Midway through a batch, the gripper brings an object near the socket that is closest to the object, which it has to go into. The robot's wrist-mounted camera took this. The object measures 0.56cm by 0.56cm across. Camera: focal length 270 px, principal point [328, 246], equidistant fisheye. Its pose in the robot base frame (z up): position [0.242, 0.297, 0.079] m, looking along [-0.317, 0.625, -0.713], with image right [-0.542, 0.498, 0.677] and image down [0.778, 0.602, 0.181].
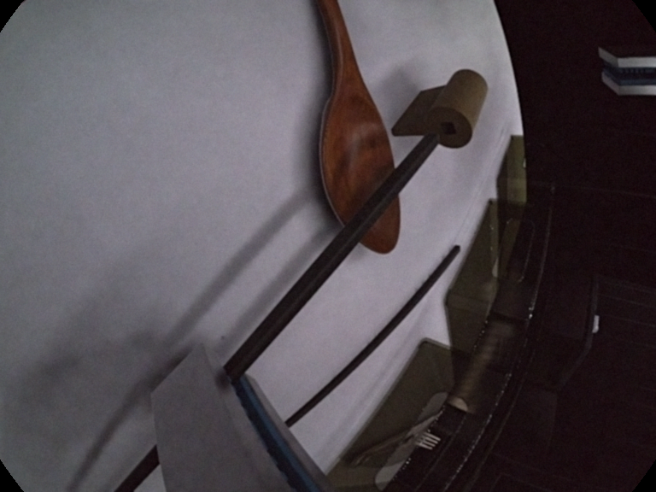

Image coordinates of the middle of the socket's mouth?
[448, 128]
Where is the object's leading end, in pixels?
[433, 137]
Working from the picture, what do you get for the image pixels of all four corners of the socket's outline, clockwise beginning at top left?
[439, 122], [452, 121], [456, 134], [443, 135]
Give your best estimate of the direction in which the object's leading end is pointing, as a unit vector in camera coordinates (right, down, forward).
[0.62, -0.70, 0.36]
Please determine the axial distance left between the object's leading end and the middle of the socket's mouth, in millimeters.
6.7 mm
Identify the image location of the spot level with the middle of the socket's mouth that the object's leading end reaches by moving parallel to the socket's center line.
[438, 129]
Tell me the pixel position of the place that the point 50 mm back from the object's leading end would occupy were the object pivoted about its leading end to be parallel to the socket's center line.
[384, 221]
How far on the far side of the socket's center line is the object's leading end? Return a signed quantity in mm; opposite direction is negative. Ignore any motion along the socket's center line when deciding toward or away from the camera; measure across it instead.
3.3
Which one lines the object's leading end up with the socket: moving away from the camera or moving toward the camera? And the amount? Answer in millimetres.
toward, 3.3 mm
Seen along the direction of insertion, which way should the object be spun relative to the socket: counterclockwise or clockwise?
It should be spun counterclockwise.
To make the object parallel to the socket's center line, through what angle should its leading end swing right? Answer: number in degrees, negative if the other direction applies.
-5.7
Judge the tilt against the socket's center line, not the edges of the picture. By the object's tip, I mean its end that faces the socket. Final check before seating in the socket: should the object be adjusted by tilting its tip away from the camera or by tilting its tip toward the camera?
It should be adjusted by tilting its tip 3.9° toward the camera.
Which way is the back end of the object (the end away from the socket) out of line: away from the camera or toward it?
Toward it
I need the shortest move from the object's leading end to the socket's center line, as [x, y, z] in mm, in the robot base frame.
[0.0, -0.2, 4.9]
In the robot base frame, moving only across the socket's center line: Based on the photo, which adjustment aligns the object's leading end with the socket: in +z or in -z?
+z
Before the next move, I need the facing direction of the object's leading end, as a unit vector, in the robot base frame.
[-0.99, 0.12, 0.03]
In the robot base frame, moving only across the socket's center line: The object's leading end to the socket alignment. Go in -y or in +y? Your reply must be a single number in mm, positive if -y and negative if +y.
0.2
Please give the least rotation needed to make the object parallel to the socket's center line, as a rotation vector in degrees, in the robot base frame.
[0, -2, 7]
